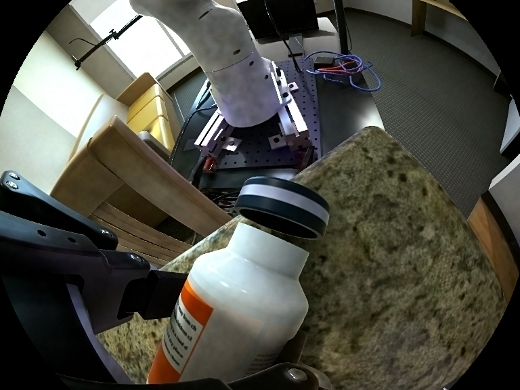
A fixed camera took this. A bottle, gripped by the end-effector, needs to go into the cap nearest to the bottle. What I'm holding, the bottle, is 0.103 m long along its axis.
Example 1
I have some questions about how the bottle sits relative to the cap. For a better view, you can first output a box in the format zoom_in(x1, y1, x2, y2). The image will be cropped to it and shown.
zoom_in(110, 70, 430, 390)
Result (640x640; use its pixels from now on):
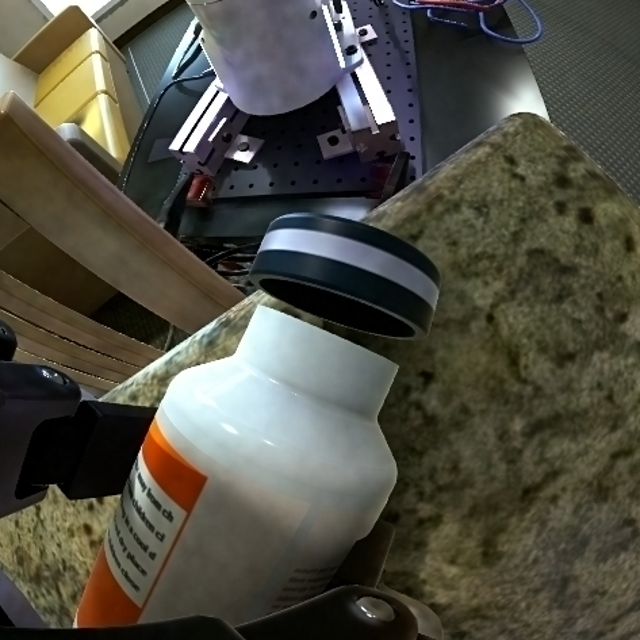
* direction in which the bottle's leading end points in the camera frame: [0.41, -0.88, 0.24]
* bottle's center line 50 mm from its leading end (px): (230, 536)
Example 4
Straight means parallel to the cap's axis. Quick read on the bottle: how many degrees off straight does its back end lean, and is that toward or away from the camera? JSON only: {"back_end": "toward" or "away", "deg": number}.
{"back_end": "away", "deg": 2}
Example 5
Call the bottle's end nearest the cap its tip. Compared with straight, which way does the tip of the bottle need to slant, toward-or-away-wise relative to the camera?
Away from the camera
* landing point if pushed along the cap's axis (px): (337, 310)
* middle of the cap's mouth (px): (336, 311)
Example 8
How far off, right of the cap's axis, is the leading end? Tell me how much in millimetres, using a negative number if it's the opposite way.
0
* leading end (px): (327, 337)
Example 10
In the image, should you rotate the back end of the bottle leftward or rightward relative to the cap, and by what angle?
Rightward, 5°
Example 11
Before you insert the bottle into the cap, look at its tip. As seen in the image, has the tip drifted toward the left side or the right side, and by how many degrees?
The right side, 5 degrees
